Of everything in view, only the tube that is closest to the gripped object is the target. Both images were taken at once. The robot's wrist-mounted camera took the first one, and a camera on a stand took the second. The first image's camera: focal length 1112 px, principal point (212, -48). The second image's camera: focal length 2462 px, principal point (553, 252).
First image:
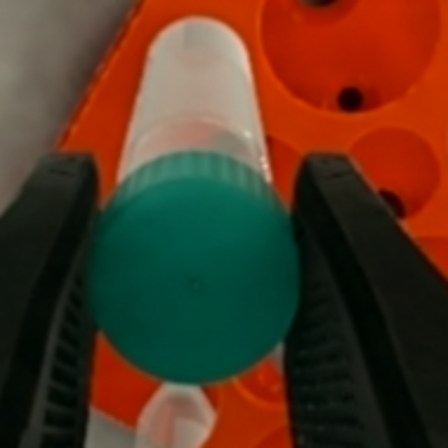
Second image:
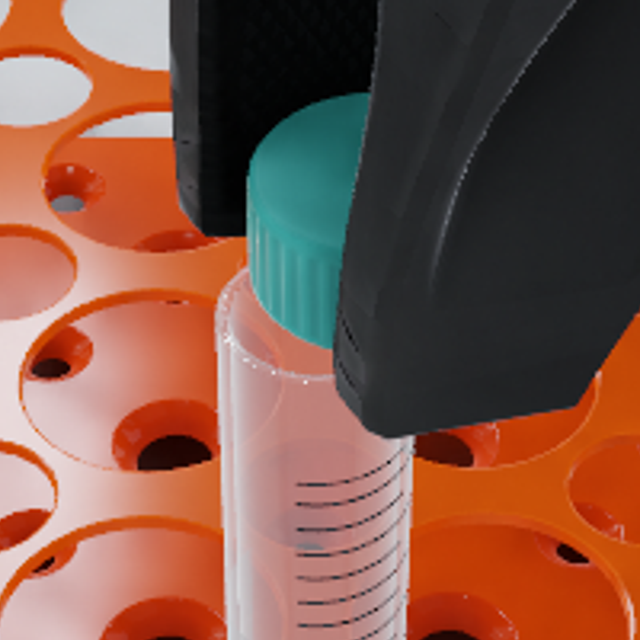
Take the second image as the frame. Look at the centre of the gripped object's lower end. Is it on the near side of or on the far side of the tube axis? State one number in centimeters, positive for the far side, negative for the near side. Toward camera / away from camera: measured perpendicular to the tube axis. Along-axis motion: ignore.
0.32

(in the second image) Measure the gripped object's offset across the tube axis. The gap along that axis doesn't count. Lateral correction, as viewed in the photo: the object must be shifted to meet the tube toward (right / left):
Left

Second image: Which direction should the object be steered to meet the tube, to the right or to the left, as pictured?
It should be steered to the left.

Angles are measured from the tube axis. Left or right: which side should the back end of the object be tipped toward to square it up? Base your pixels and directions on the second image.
Right

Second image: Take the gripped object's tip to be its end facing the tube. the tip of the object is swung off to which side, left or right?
right
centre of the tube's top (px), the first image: (194, 186)
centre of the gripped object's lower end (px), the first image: (194, 247)
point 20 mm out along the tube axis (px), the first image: (191, 258)
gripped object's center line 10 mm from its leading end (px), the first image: (194, 282)
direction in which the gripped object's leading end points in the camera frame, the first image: [-0.01, -0.07, 1.00]
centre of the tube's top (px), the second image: (317, 313)
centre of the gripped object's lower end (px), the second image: (379, 267)
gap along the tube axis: 0.24 cm
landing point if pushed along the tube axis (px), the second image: (378, 288)
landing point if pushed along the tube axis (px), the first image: (195, 239)

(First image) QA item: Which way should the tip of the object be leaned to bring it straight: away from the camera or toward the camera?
The tip should be leaned 2° toward the camera.

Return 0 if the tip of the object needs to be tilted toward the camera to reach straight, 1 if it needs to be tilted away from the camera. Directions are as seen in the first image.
0
